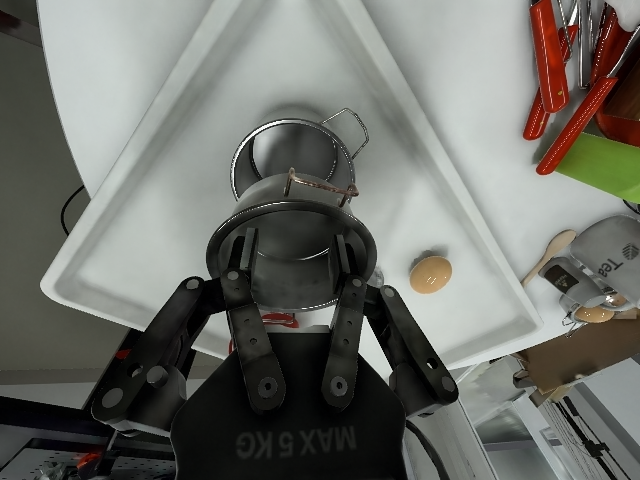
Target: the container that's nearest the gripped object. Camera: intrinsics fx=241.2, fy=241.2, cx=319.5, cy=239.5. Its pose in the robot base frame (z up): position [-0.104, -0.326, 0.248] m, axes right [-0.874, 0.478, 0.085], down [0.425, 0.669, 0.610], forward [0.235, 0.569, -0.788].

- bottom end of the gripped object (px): (294, 223)
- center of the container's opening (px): (294, 186)
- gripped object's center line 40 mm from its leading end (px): (294, 264)
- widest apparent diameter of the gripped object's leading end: 113 px
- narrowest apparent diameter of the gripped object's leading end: 88 px
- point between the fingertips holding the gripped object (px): (294, 235)
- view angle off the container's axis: 25.2°
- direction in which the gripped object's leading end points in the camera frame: [-0.08, -0.69, 0.72]
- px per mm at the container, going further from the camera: 1.2
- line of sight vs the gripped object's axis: 39.5°
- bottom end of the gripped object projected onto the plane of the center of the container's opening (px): (294, 206)

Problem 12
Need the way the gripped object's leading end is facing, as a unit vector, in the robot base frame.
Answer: [-0.05, -0.09, -0.99]

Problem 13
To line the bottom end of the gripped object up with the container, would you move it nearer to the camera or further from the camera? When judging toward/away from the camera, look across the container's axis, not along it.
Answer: nearer

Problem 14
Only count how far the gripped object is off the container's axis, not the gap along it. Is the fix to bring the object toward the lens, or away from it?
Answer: Toward the lens, 18.2 mm.

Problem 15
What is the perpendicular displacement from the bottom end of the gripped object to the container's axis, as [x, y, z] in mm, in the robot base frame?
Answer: [-10.1, -15.2, 0.0]

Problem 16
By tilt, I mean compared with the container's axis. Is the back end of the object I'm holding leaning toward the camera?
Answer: No.

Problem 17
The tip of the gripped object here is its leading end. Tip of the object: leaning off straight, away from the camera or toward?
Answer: Toward

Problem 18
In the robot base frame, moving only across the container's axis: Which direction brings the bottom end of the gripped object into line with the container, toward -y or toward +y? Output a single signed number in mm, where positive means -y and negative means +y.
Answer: 15.2
